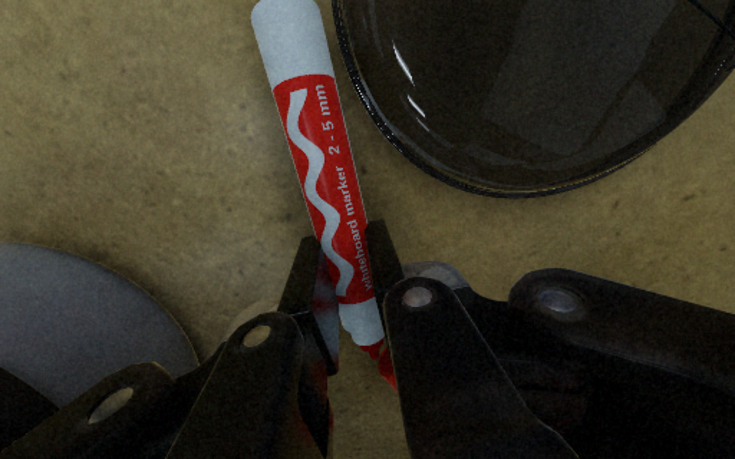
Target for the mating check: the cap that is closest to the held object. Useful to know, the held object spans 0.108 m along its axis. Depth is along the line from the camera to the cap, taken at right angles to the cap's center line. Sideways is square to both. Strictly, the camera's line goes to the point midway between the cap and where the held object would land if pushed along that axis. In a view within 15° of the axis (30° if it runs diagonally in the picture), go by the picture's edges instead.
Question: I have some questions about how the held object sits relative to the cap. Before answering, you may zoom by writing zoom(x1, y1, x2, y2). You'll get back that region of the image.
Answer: zoom(260, 239, 480, 459)
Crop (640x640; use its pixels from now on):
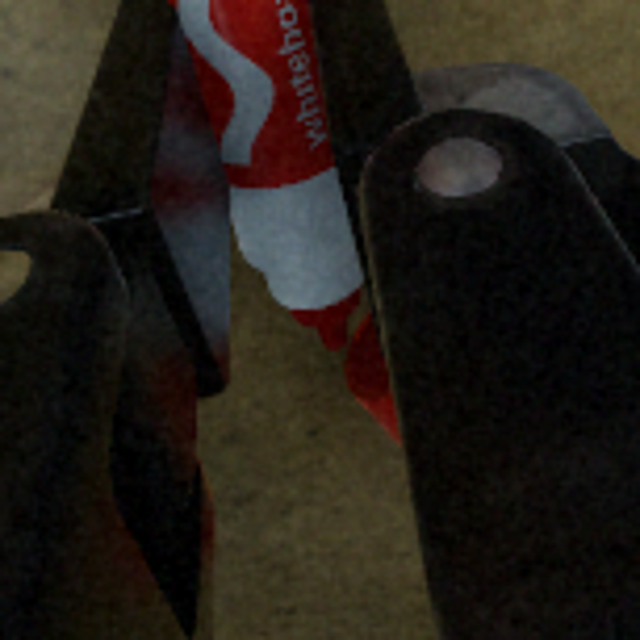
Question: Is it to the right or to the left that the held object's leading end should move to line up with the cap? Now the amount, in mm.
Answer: Right, 4.7 mm
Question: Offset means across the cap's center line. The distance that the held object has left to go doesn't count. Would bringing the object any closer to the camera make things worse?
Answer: Yes
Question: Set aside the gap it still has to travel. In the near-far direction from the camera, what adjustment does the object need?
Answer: Move it farther from the camera.
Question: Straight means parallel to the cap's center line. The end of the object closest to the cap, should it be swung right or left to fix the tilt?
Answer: It should be swung right.
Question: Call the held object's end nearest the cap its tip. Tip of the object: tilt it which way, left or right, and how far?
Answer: 24° to the right
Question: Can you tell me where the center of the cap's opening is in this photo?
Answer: (390, 341)
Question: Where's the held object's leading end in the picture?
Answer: (336, 340)
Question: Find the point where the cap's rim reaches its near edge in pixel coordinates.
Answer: (414, 365)
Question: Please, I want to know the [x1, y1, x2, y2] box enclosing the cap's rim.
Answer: [351, 298, 430, 389]
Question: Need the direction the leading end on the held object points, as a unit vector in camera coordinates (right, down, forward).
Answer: [0.22, 0.95, 0.23]
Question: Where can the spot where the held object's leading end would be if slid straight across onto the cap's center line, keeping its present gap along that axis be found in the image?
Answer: (343, 294)
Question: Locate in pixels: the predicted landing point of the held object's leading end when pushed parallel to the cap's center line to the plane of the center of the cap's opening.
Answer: (386, 390)
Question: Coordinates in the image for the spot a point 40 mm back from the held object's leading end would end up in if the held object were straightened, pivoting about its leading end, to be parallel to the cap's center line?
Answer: (114, 118)
